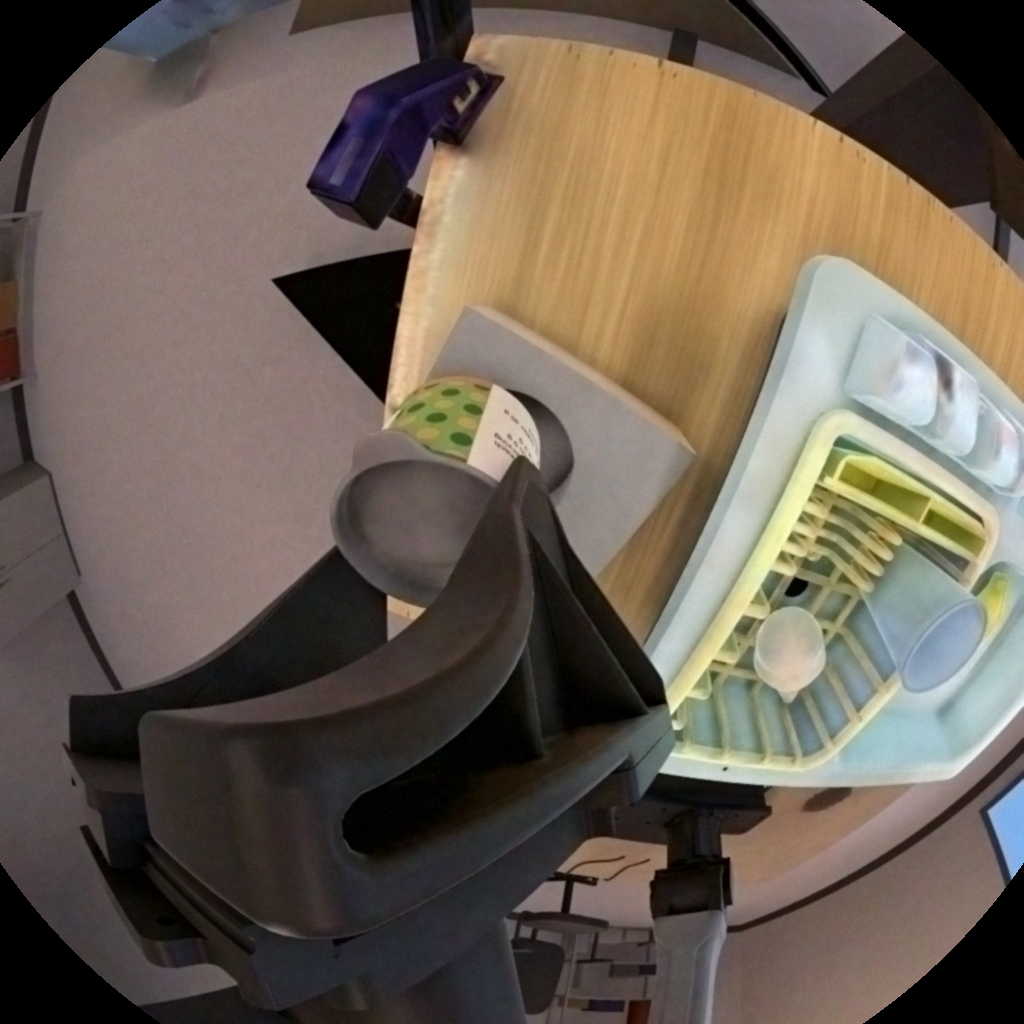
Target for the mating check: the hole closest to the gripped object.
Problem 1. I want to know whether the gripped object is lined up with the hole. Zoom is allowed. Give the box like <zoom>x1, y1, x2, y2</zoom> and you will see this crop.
<zoom>250, 260, 640, 650</zoom>
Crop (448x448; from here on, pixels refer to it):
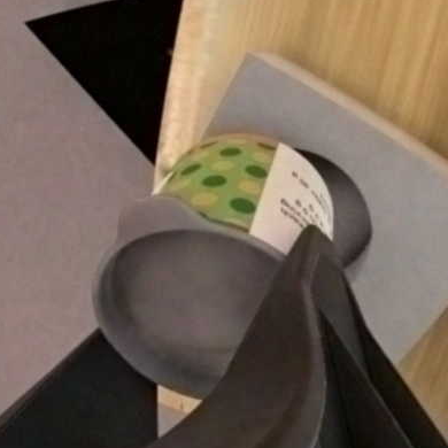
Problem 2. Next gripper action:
Tilt the gripped object's rear end 5° left and 14° up in the image, pivoting on its leading end. Move the gripped object 11 mm right and 11 mm down in the image. Then guide it straight in.
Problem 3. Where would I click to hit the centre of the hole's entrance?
(286, 231)
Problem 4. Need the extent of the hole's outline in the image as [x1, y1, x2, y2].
[207, 147, 371, 306]
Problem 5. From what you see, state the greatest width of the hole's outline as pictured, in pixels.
168
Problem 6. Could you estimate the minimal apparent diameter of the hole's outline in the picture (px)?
155
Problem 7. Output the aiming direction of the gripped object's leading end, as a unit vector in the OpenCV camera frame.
[0.10, -0.64, 0.76]
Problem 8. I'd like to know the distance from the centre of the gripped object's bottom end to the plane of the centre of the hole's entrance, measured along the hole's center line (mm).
15
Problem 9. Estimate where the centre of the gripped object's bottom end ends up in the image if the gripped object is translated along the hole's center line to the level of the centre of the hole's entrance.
(257, 202)
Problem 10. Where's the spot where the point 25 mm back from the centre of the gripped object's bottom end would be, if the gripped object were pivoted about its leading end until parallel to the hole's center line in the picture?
(221, 238)
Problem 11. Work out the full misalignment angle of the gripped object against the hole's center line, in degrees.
15
